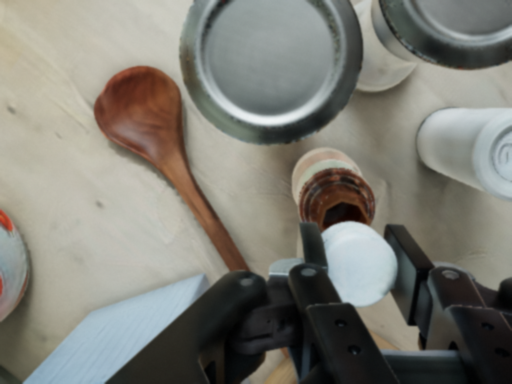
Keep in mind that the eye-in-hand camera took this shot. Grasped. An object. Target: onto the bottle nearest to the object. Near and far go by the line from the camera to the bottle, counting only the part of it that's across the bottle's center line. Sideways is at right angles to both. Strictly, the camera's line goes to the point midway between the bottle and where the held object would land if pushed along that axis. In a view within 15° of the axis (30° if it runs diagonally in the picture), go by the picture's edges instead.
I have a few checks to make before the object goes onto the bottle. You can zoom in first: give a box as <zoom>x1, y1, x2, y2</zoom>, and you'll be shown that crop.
<zoom>290, 160, 440, 310</zoom>
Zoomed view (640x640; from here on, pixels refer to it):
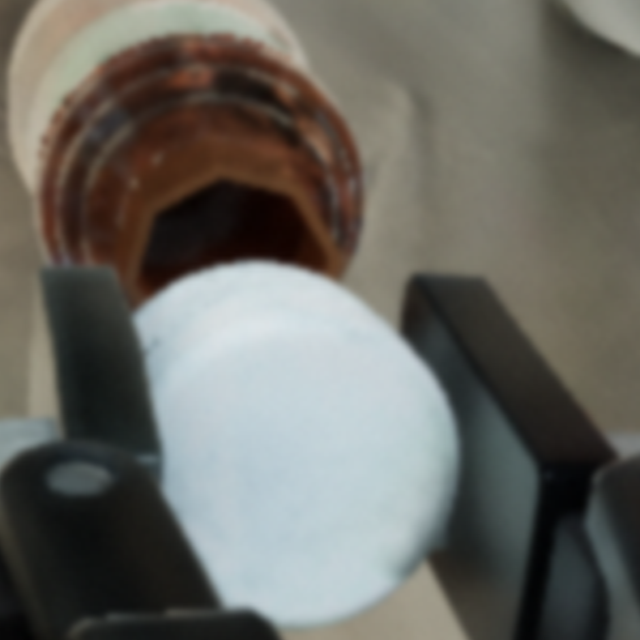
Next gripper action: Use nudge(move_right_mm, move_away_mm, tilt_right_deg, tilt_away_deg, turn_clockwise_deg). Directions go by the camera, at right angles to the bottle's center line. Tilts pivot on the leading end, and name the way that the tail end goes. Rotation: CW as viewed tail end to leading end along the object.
nudge(4.0, -3.3, -5, 2, 0)
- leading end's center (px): (249, 415)
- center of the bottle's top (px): (231, 270)
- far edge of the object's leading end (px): (309, 555)
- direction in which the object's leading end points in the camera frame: [0.01, -0.12, 0.99]
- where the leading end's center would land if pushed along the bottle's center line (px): (208, 309)
